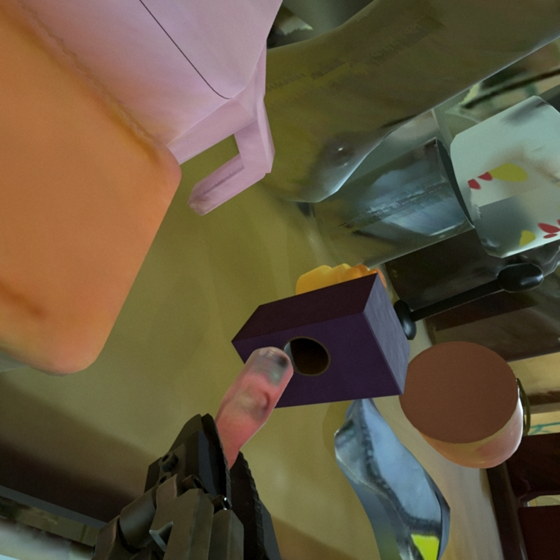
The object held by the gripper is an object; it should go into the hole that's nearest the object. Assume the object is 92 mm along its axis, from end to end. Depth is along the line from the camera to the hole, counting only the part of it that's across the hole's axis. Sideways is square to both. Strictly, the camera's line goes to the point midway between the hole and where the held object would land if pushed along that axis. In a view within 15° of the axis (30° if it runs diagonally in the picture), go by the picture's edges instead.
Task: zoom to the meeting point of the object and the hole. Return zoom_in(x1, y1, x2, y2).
zoom_in(190, 260, 420, 490)
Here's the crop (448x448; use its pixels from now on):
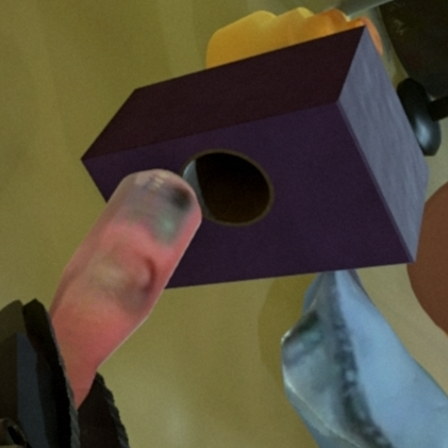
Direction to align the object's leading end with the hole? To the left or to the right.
Right
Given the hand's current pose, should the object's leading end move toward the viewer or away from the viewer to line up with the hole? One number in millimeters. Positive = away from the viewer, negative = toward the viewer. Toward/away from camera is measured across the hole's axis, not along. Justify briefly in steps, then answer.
Leading end at (168, 190), hole at (226, 189)
Gap along the axis ≈ 17.1 mm
Pushed straight in, it lands at (191, 151)
Its miss has a component of 16.0 px toward the viewer
Scale that way ≈ 2.7 px/mm
Offset = 16.0 / 2.7 = 5.9 mm
So: 5.9
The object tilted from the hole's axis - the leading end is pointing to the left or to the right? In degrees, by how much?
1° right
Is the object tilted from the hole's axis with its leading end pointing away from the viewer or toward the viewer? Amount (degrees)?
9° toward
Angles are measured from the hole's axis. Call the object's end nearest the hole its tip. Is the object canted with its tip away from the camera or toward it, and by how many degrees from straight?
Tip toward the camera, 9°
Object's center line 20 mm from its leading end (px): (131, 249)
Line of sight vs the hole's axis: 43°
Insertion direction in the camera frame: [0.36, -0.47, 0.81]
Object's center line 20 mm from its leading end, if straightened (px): (136, 243)
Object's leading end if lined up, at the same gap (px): (205, 230)
